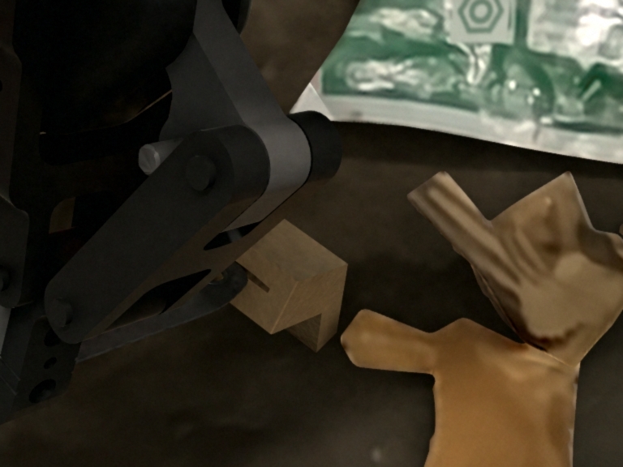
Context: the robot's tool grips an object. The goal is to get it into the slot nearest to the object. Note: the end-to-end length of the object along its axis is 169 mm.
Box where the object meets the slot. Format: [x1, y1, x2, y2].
[200, 200, 330, 330]
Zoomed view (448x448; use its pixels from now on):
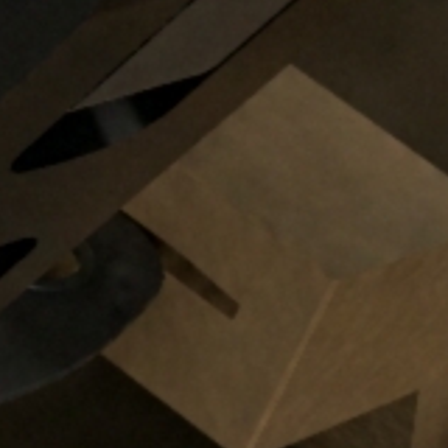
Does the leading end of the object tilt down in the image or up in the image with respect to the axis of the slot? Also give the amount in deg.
up, 1 deg
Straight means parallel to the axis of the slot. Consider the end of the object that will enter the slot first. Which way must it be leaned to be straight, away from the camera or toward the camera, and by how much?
Away from the camera, 12°
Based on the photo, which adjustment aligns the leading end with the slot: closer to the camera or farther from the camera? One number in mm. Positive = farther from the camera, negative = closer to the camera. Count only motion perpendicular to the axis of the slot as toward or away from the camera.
1.5
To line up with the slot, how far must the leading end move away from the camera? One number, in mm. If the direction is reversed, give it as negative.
1.5
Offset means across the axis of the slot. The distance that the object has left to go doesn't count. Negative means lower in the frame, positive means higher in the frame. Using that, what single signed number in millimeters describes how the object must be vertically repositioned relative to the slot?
-1.3 mm
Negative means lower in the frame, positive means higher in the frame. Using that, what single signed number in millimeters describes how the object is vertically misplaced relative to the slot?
+1.3 mm
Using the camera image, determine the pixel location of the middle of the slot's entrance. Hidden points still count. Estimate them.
(136, 234)
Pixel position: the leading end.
(125, 221)
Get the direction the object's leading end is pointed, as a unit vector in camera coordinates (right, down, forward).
[0.64, -0.21, 0.74]
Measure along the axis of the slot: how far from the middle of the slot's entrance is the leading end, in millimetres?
3.1 mm
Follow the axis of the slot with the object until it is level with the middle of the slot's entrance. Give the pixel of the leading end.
(146, 215)
